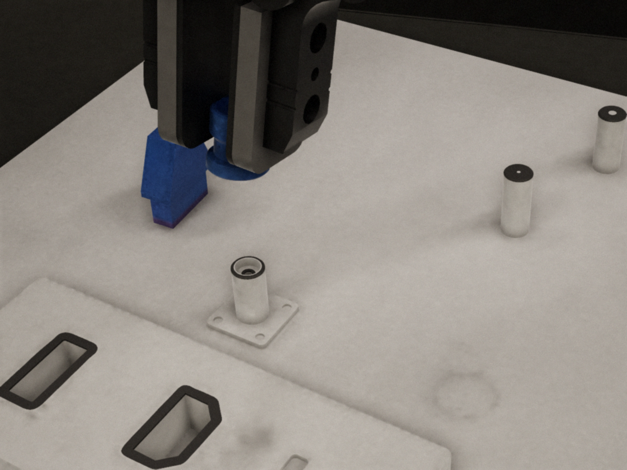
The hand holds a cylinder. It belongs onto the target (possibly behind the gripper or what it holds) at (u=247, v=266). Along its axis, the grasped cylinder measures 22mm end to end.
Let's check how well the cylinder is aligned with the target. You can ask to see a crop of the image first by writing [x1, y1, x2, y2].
[150, 110, 350, 310]
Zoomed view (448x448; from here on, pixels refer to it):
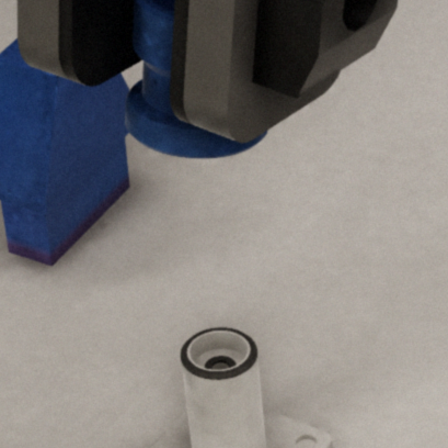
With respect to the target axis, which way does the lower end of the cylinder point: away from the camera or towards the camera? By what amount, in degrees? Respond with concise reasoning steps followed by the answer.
If it were straight, the cylinder would be seen about 55° from end-on
It's seen about 62° from end-on
Its top leans 62 - 55 = 7° away from the camera, so its lower end points towards the camera
Final answer: Towards, 7°
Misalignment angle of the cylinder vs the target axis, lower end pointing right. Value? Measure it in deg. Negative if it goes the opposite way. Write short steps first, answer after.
Lower end at [196, 128]
10 mm back along its center line: [200, 39]
If it were straight, that would be at [188, 46]
The difference has a component of 12.2 px right
At about 10.08 px/mm, that's 12.2 / 10.08 = 1.2 mm
Its top leans asin(1.2 / 10) = 7° that way, so its lower end points left
Final answer: -7
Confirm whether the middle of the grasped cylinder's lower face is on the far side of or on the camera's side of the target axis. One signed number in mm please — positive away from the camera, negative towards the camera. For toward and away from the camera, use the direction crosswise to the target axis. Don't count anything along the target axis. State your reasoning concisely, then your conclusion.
Lower end at [196, 128], target at [218, 350]
Gap along the axis ≈ 29.5 mm
Pushed straight on, it lands at [218, 351]
Its miss has a component of 0.3 px towards the camera
Scale that way ≈ 5.96 px/mm
Offset = 0.3 / 5.96 = 0.1 mm
Final answer: -0.1
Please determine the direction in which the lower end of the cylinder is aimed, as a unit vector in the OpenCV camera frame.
[-0.07, 0.86, 0.51]
